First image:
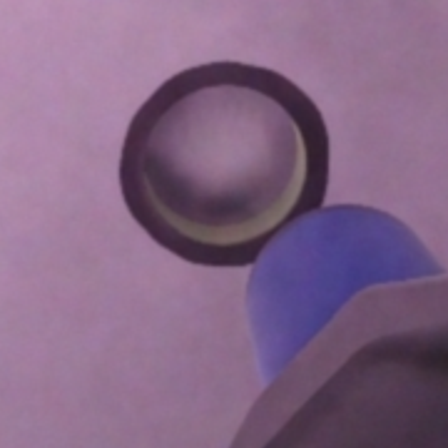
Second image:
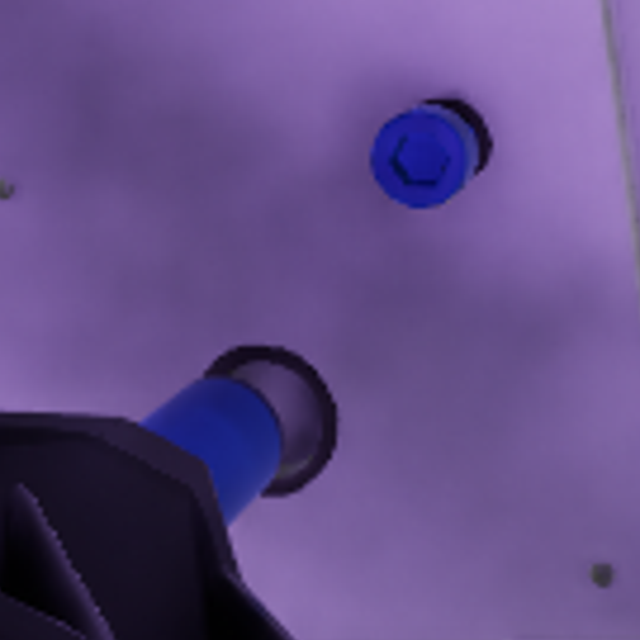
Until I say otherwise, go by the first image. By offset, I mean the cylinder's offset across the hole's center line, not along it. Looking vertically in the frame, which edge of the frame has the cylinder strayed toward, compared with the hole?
The bottom edge

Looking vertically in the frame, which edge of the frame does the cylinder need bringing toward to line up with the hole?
The top edge

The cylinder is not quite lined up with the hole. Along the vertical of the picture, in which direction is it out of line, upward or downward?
Downward

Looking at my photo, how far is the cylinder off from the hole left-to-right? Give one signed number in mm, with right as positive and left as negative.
+7.1 mm

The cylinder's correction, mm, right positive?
-7.1 mm
